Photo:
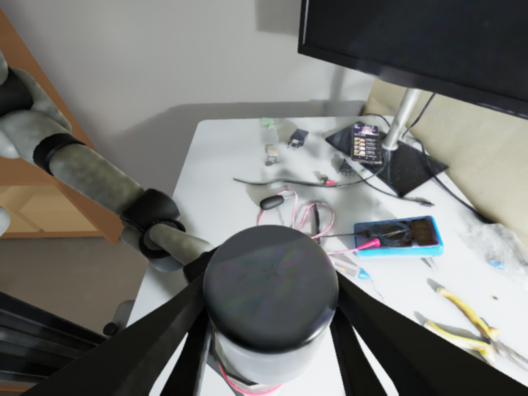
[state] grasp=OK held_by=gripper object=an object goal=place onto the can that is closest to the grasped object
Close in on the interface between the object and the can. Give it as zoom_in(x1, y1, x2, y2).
zoom_in(170, 206, 360, 396)
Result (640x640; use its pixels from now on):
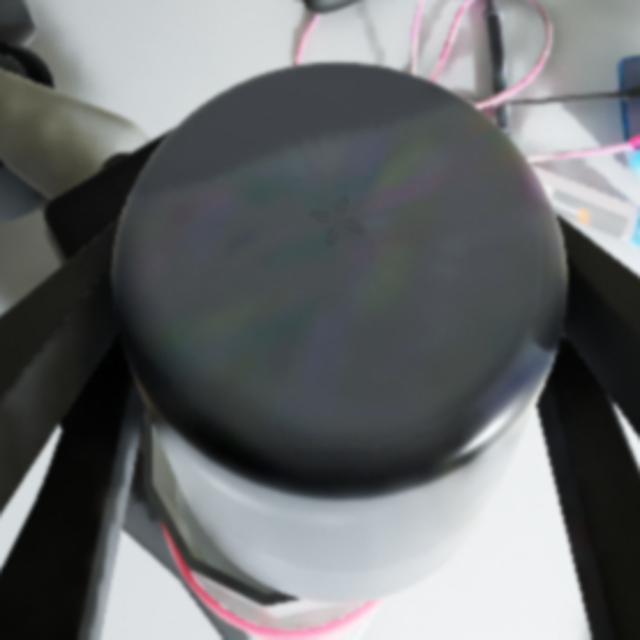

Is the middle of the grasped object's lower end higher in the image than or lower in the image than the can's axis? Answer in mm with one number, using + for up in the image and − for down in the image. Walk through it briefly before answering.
Bottom at (337, 386), can at (287, 415)
Gap along the axis ≈ 5.4 mm
Pushed straight on, it lands at (337, 395)
Its miss has a component of 19.0 px up in the image
Scale that way ≈ 6.86 px/mm
Offset = 19.0 / 6.86 = 2.8 mm
Answer: 2.8

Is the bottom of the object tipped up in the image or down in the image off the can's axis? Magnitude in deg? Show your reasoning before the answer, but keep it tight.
Bottom at (337, 386)
50 mm back along its center line: (337, 222)
If it were straight, that would be at (338, 260)
The difference has a component of 38.7 px up in the image
At about 8.61 px/mm, that's 38.7 / 8.61 = 4.5 mm
Its upper end leans asin(4.5 / 50) = 5° that way, so its bottom points down in the image
Answer: down, 5 deg

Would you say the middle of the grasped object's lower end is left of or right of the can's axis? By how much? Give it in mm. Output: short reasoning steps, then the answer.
Bottom at (337, 386), can at (287, 415)
Gap along the axis ≈ 5.4 mm
Pushed straight on, it lands at (337, 395)
Its miss has a component of 49.8 px right
Scale that way ≈ 6.1 px/mm
Offset = 49.8 / 6.1 = 8.2 mm
Answer: right, 8.2 mm
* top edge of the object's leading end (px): (334, 230)
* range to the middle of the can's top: 14.3 cm
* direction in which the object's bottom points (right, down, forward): [0.02, 0.74, 0.67]
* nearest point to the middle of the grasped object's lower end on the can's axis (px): (285, 406)
